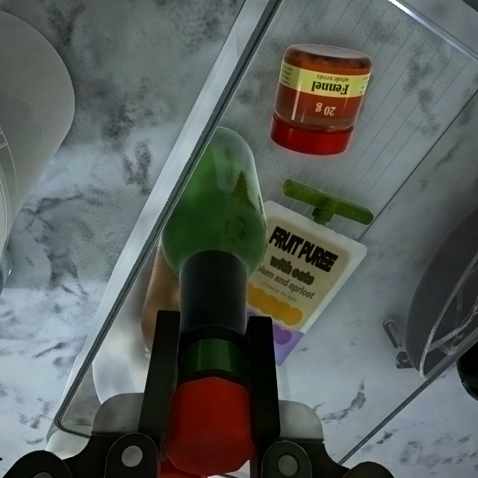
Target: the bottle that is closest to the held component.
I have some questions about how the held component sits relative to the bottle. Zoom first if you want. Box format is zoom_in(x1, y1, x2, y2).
zoom_in(130, 318, 290, 478)
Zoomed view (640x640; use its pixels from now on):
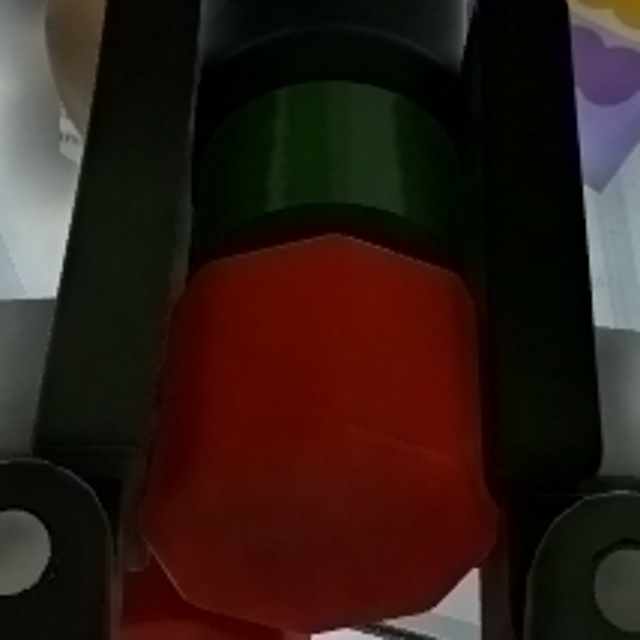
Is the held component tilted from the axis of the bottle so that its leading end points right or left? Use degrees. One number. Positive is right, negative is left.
0
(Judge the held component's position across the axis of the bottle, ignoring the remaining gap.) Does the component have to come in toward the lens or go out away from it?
in
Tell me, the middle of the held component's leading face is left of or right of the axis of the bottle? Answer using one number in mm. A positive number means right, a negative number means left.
-0.4
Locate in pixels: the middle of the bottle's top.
(329, 299)
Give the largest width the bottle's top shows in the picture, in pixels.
277
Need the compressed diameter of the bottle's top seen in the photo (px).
186
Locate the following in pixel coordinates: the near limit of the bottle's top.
(331, 201)
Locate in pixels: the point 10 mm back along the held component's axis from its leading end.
(320, 475)
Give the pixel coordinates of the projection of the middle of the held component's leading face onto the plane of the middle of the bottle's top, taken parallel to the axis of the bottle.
(323, 314)
